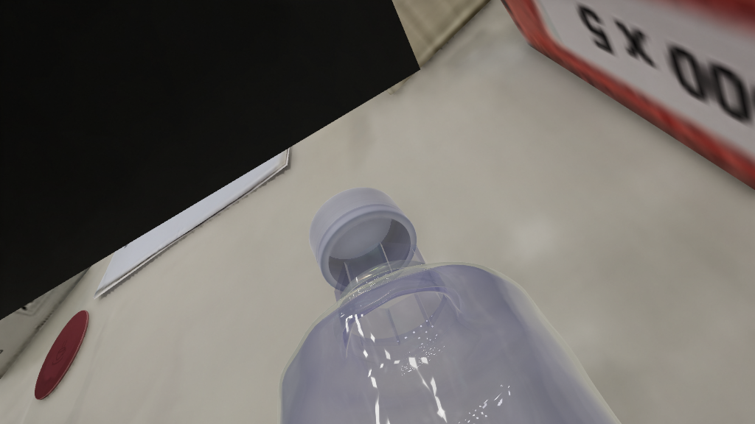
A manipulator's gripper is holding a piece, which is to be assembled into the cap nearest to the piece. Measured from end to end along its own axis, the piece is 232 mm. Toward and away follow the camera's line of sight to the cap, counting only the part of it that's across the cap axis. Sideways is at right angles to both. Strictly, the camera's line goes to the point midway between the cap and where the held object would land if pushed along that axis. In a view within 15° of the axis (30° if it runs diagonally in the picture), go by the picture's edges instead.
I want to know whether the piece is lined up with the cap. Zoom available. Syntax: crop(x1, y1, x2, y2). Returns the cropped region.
crop(240, 94, 570, 424)
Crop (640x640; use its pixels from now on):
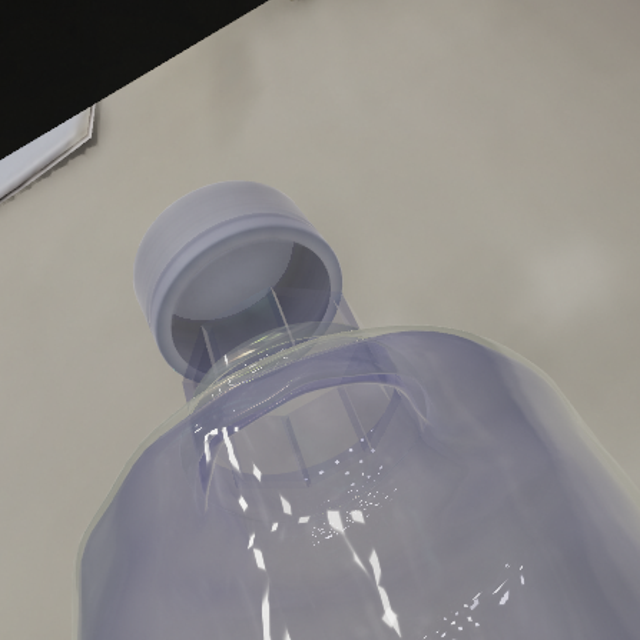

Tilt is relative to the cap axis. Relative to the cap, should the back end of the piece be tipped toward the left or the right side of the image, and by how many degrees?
Toward the right side, 9 degrees

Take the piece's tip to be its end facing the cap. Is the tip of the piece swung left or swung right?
It's swung right.

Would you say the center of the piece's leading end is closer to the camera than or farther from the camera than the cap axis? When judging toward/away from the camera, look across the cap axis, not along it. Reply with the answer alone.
Closer

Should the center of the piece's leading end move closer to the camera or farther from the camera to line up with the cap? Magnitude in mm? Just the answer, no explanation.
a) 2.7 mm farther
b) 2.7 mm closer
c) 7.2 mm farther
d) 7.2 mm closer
c

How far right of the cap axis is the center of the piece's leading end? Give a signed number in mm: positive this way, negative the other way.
-0.5

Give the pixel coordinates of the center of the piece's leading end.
[277, 358]

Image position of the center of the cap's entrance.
[253, 310]

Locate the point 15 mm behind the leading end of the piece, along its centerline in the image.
[309, 448]

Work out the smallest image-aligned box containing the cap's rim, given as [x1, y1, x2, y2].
[170, 239, 329, 376]

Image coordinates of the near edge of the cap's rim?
[218, 254]

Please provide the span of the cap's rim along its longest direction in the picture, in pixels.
171

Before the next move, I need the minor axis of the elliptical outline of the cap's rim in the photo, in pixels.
123

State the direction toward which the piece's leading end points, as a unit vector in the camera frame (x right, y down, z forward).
[-0.24, -0.58, 0.78]

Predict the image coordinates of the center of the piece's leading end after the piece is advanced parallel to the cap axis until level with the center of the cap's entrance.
[231, 282]
